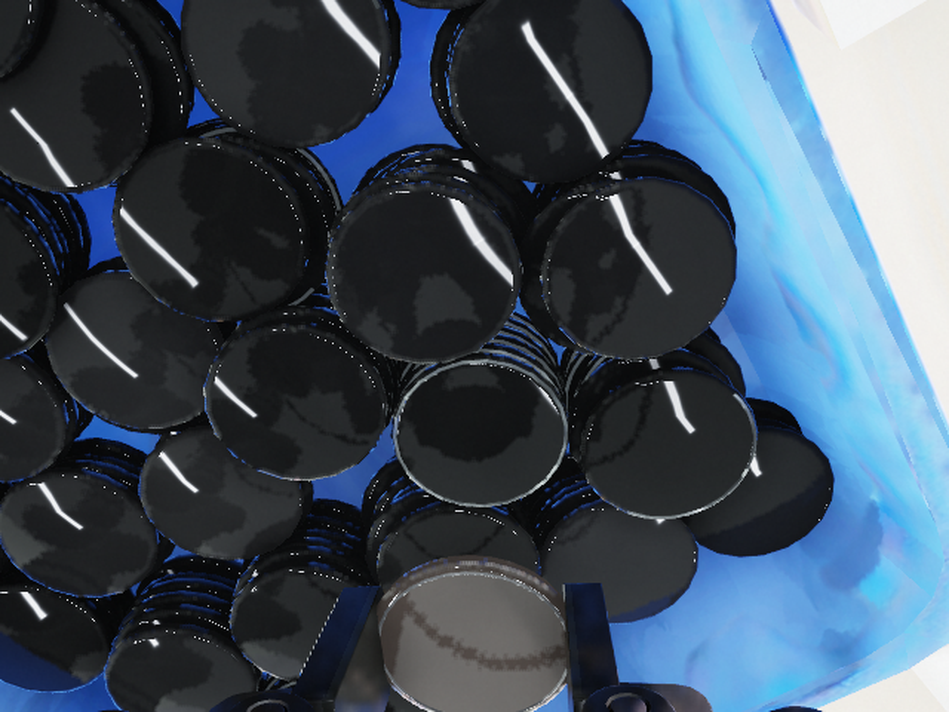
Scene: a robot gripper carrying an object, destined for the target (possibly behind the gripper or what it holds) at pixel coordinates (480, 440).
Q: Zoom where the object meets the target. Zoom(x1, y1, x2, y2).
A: zoom(110, 202, 620, 712)
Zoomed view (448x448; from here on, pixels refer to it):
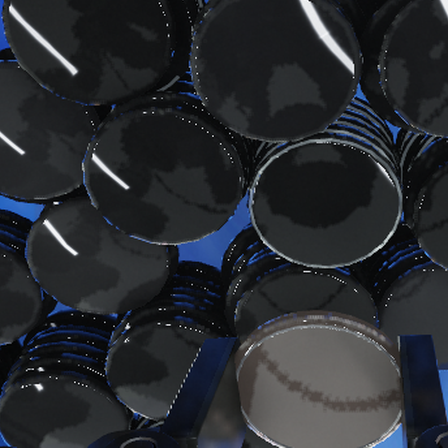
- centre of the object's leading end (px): [320, 381]
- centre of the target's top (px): [325, 209]
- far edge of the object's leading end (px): [322, 446]
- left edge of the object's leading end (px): [231, 377]
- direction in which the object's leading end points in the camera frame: [0.07, -0.44, 0.89]
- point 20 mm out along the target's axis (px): [327, 262]
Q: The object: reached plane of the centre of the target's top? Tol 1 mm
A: no
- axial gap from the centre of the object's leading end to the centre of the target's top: 36.2 mm
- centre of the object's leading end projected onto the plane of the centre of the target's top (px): [319, 270]
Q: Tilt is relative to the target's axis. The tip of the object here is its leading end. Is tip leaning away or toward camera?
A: away
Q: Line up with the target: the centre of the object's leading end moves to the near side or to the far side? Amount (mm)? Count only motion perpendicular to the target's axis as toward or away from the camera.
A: 17.5 mm to the near side
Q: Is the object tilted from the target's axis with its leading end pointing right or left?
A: right
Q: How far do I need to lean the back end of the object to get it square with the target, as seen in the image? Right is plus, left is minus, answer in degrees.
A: 4°
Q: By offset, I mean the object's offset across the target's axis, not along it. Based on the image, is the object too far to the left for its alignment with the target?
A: Yes
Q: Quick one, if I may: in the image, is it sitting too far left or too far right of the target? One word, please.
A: left
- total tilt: 5°
